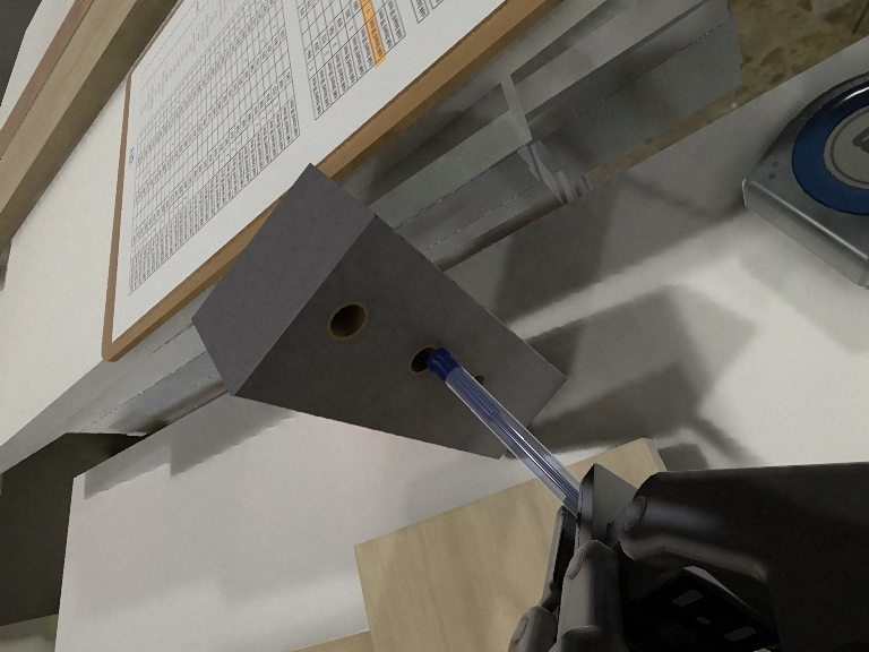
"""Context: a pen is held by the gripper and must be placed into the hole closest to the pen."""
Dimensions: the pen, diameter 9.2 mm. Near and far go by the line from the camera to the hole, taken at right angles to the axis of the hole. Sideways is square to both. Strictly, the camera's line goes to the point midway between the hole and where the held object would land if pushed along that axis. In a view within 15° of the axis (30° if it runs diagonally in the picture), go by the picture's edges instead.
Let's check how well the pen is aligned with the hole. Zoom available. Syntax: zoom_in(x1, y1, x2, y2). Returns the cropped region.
zoom_in(400, 310, 520, 430)
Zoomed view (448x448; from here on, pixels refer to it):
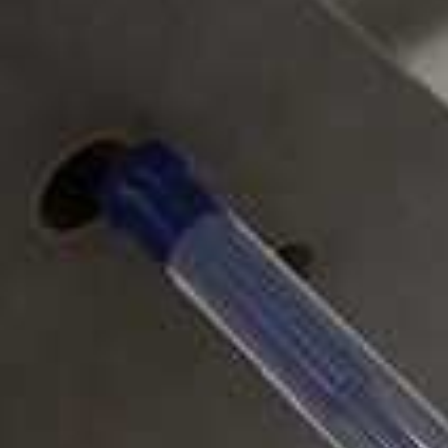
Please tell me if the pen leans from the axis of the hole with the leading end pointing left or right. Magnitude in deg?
0°
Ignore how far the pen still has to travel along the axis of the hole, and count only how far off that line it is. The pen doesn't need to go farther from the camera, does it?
No, it doesn't.
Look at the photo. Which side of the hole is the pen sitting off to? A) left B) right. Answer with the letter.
B
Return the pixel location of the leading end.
[136, 179]
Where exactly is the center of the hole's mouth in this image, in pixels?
[87, 185]
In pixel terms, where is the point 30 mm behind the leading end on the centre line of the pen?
[350, 394]
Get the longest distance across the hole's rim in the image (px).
117 px
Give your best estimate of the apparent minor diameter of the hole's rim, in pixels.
65 px
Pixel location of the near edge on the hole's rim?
[63, 161]
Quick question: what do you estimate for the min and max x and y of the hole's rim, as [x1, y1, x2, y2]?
[39, 137, 133, 232]
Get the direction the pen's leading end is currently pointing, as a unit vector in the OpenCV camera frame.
[-0.58, -0.55, 0.60]
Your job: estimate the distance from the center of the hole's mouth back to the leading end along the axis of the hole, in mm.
1.2 mm
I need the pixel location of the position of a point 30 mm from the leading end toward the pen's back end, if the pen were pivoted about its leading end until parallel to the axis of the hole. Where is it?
[352, 394]
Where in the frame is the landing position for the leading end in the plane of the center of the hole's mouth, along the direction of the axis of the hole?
[128, 172]
